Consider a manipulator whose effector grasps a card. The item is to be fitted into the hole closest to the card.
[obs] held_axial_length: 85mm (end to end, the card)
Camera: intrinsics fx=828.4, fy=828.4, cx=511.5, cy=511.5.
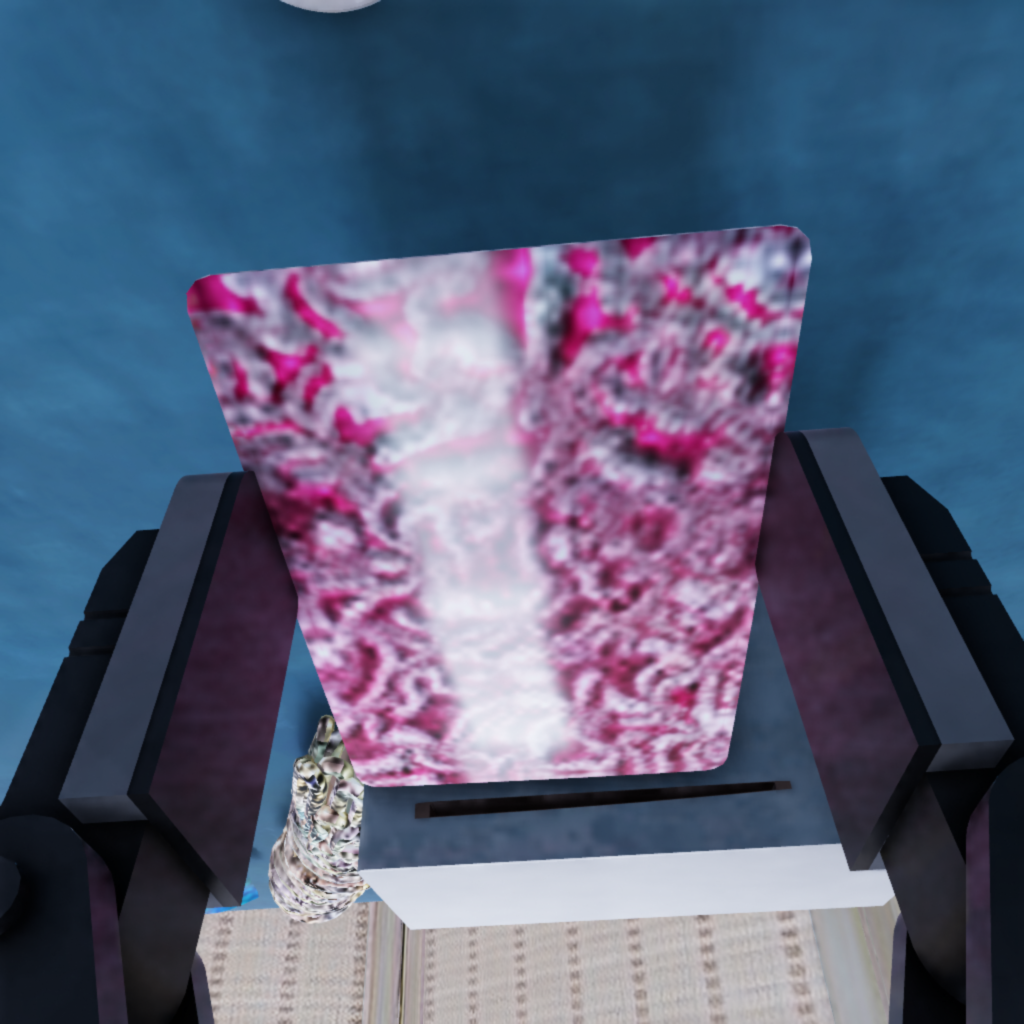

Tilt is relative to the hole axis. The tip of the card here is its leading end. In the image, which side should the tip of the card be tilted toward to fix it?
Right

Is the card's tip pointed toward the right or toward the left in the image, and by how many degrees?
Toward the left, 2.0°

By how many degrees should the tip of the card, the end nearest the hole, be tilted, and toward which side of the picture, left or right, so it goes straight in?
2.0° to the right

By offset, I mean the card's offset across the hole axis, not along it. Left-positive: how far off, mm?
9.1 mm

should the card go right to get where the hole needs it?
yes

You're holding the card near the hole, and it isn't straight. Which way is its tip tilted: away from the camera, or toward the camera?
toward
